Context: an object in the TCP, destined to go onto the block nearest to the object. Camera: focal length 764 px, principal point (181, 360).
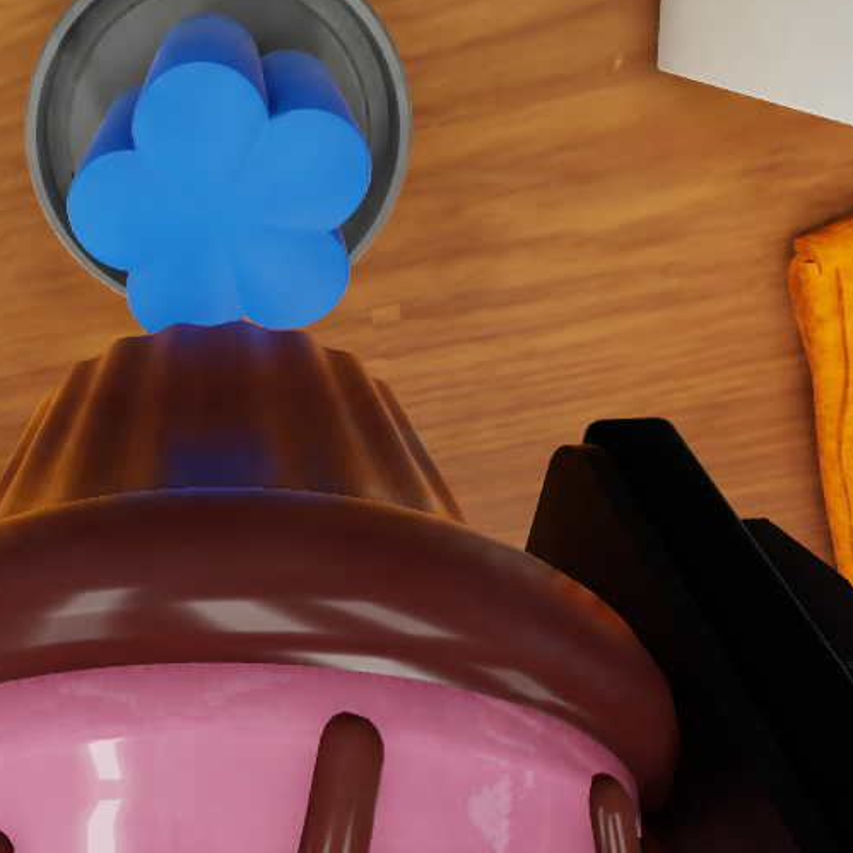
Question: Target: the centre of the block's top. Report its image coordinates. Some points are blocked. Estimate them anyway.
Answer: (220, 222)
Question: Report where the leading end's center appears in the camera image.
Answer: (218, 457)
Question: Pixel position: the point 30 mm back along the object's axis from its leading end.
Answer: (224, 846)
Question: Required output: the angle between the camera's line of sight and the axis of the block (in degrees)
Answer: 22°
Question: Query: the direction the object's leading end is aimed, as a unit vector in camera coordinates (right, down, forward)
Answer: [0.03, -0.68, 0.73]
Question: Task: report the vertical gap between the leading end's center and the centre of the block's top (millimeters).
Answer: 37 mm
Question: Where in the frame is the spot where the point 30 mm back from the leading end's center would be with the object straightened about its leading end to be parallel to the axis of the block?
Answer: (212, 806)
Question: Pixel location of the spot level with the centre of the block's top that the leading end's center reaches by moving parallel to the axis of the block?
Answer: (222, 271)
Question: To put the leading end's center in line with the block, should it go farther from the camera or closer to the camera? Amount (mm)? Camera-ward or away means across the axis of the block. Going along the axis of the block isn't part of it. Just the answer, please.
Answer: closer, 7 mm
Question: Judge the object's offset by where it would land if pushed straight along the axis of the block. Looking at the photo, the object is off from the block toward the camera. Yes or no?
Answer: No
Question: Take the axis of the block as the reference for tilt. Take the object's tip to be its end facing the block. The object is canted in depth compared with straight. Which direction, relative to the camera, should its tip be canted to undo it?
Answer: Away from the camera
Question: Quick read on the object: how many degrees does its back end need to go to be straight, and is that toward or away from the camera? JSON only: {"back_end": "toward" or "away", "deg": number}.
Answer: {"back_end": "toward", "deg": 10}
